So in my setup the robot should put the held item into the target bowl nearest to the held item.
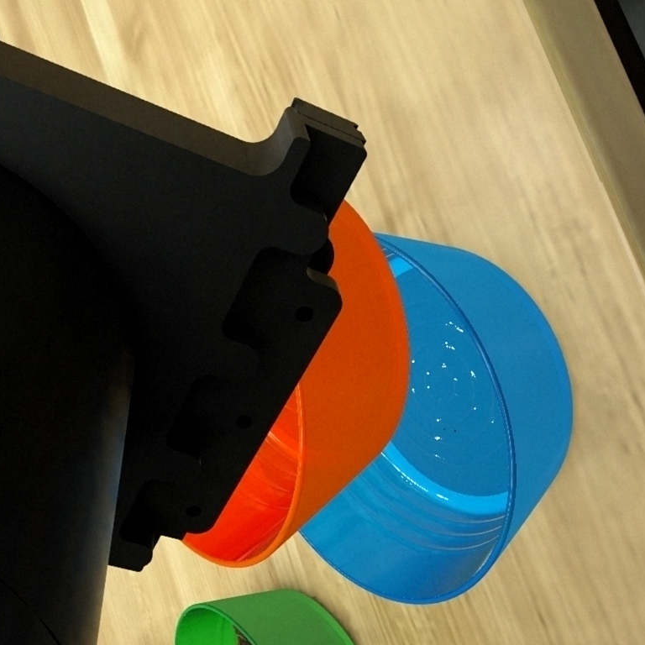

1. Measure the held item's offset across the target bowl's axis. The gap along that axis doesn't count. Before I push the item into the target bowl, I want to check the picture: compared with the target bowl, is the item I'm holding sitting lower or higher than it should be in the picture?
higher
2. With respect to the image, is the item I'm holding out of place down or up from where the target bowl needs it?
up
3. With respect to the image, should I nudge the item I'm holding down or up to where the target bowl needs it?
down
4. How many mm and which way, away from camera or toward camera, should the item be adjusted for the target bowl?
3 mm toward the camera.
